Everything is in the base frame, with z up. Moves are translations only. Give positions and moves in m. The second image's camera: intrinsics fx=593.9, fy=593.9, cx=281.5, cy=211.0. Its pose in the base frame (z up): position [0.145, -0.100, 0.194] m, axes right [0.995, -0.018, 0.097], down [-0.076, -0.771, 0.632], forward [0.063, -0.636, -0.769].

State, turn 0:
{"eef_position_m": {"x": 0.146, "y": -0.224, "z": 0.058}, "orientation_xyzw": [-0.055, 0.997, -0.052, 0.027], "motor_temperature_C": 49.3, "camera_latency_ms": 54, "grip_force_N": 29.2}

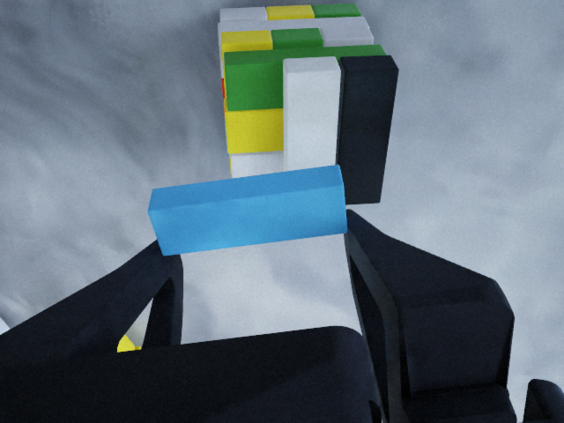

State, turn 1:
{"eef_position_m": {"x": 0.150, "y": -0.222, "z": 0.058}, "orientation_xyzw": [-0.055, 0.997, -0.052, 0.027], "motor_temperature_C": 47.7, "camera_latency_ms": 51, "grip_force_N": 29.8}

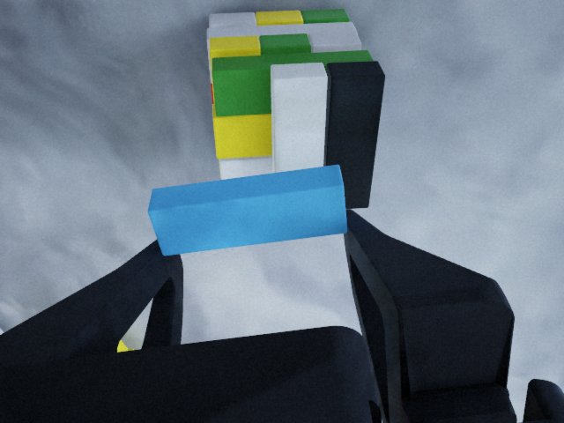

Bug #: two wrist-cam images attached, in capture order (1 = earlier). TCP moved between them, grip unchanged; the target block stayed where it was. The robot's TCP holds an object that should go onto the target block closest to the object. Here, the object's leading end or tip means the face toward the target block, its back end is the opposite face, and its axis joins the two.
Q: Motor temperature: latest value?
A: 47.7 C
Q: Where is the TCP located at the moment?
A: {"x": 0.150, "y": -0.222, "z": 0.058}
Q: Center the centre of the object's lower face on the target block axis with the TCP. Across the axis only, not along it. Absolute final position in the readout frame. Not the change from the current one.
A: {"x": 0.150, "y": -0.226, "z": 0.058}
